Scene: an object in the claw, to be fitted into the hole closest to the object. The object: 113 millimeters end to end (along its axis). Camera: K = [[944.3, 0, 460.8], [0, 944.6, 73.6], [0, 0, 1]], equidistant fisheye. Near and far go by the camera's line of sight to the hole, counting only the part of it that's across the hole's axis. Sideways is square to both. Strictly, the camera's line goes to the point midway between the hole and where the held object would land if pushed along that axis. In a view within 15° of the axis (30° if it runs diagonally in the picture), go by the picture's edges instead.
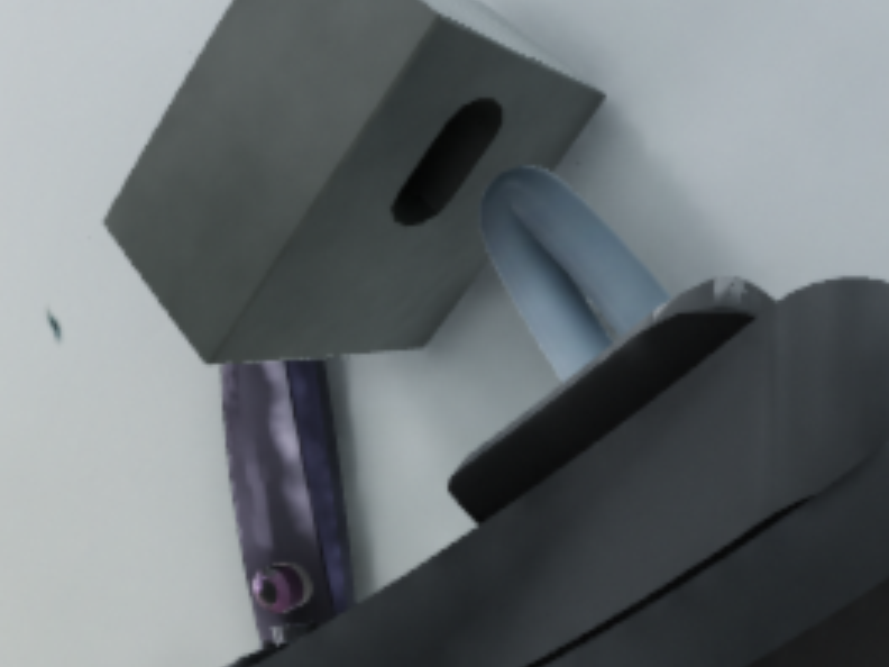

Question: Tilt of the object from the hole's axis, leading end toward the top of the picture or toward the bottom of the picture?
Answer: up
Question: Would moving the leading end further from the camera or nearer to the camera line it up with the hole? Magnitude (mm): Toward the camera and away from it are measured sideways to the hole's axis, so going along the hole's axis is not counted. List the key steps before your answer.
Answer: Leading end at [499, 178], hole at [448, 163]
Gap along the axis ≈ 7.8 mm
Pushed straight in, it lands at [464, 147]
Its miss has a component of 1.1 px further from the camera
Scale that way ≈ 3.08 px/mm
Offset = 1.1 / 3.08 = 0.4 mm
Answer: nearer, 0.4 mm
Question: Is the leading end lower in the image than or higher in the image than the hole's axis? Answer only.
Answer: higher
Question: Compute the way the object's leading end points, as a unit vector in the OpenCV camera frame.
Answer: [-0.52, -0.69, 0.50]
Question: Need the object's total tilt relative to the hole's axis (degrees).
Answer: 12°
